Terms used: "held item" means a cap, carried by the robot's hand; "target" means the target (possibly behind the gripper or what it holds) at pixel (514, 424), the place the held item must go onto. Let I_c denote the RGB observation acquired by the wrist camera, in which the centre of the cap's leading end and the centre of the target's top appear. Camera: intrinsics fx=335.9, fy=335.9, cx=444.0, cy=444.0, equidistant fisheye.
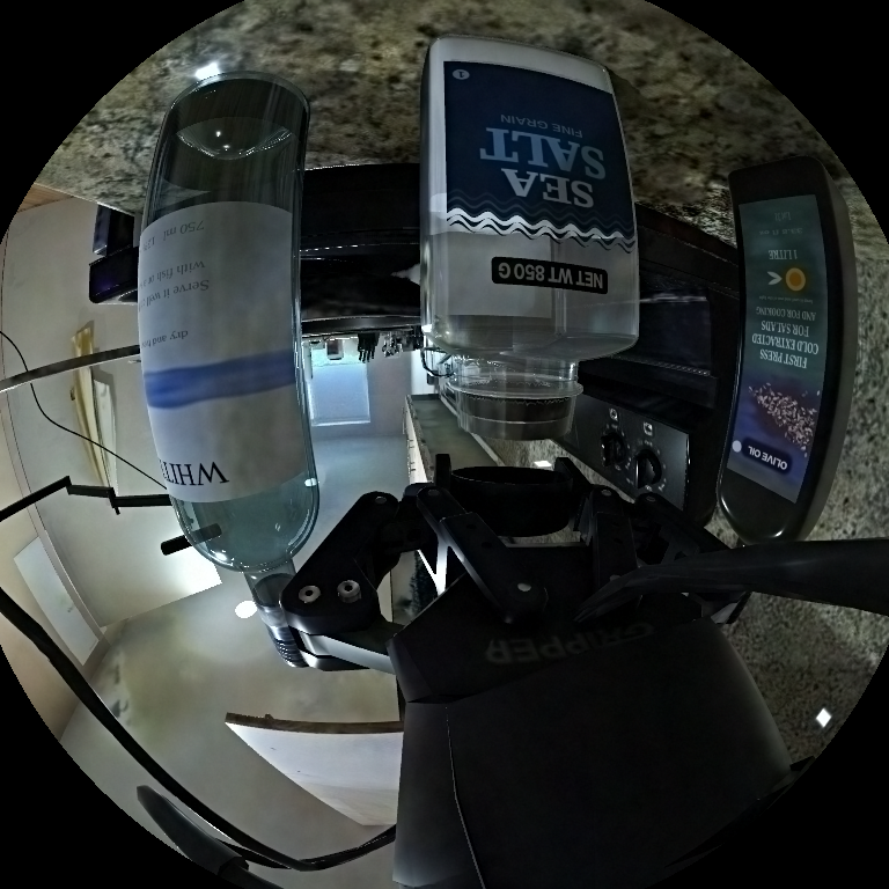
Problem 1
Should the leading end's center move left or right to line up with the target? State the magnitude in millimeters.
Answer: right, 0.3 mm
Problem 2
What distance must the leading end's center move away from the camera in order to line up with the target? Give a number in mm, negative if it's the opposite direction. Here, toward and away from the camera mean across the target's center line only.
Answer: 2.5
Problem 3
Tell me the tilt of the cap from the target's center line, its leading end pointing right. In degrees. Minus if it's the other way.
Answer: -1
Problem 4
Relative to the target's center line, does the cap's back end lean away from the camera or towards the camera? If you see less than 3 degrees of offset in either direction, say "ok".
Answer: towards
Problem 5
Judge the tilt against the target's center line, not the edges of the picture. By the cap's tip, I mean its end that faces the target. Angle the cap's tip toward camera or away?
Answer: toward
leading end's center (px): (511, 473)
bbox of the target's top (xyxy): [457, 411, 570, 441]
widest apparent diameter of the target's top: 113 px
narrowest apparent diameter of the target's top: 30 px
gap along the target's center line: 21.9 mm
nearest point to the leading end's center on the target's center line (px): (511, 471)
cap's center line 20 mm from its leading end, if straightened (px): (508, 513)
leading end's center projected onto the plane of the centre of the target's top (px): (513, 425)
